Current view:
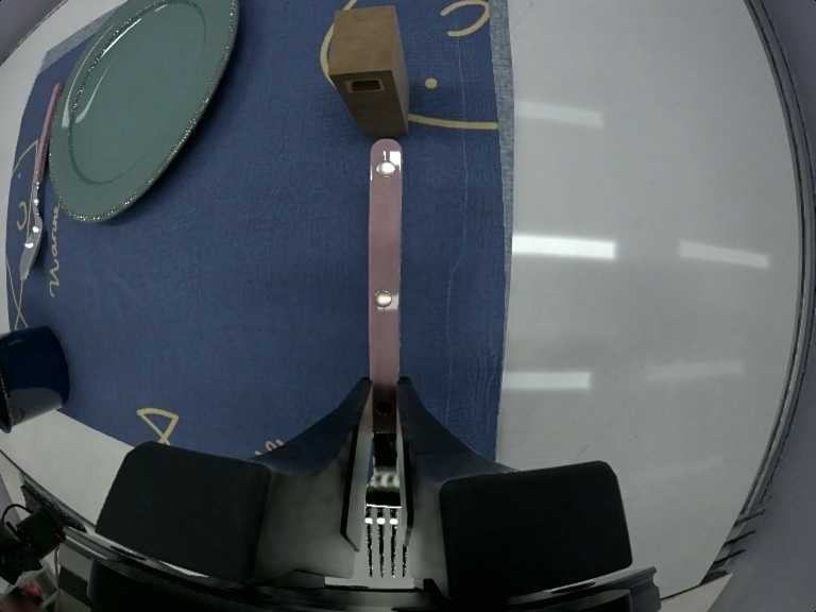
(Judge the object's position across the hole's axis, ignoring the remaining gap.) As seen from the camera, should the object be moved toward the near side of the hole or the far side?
far
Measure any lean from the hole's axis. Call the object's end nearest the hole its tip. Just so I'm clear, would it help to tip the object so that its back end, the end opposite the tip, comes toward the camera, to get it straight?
Yes
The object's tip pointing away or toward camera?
toward
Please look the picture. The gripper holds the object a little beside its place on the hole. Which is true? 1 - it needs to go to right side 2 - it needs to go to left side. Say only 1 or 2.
2
